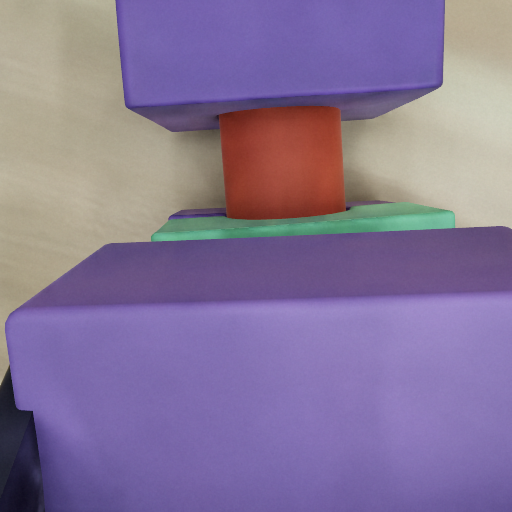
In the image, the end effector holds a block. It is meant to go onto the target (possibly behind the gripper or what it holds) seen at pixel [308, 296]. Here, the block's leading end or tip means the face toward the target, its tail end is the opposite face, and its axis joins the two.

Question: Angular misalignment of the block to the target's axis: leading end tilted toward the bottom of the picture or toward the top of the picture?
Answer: Up
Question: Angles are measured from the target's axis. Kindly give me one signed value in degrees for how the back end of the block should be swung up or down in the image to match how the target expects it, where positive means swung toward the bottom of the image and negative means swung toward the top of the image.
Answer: -6°
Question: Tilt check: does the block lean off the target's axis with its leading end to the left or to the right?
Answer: Right
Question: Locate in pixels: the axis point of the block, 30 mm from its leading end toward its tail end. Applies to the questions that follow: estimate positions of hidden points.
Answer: (308, 409)
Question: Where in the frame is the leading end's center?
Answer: (302, 329)
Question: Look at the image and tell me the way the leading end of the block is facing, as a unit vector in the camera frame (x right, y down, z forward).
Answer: [0.05, -0.25, 0.97]
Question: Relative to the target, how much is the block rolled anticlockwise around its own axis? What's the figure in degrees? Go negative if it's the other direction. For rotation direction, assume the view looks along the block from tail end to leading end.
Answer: -1
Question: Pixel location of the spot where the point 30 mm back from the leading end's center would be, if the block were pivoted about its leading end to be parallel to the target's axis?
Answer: (326, 388)
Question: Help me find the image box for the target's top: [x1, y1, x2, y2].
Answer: [149, 210, 460, 380]
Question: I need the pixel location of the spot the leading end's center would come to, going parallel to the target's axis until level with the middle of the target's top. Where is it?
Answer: (289, 297)
